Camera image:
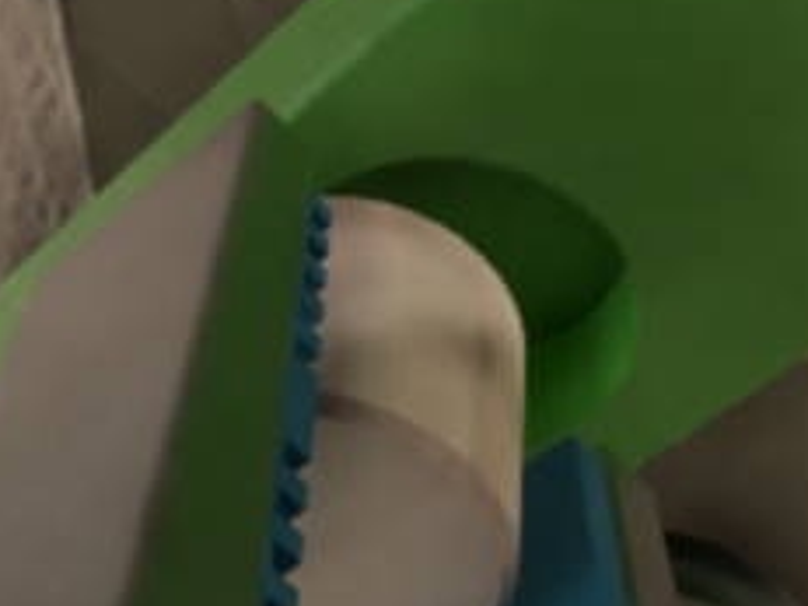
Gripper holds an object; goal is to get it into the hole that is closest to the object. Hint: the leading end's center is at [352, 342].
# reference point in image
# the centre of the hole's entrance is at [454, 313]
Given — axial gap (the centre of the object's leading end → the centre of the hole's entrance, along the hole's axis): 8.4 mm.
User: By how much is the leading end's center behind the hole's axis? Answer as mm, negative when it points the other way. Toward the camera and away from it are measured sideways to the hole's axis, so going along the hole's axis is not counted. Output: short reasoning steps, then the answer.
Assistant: Leading end at [352, 342], hole at [454, 313]
Gap along the axis ≈ 8.4 mm
Pushed straight in, it lands at [364, 278]
Its miss has a component of 22.5 px toward the viewer
Scale that way ≈ 9.72 px/mm
Offset = 22.5 / 9.72 = 2.3 mm
Answer: -2.3
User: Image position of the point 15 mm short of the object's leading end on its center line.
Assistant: [327, 475]
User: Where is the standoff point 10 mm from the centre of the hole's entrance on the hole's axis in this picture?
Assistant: [446, 392]
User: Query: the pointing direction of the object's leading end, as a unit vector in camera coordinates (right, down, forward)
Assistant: [0.11, -0.50, 0.86]
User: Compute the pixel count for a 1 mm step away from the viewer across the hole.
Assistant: 9.6
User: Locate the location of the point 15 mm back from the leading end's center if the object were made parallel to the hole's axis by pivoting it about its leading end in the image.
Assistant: [328, 476]
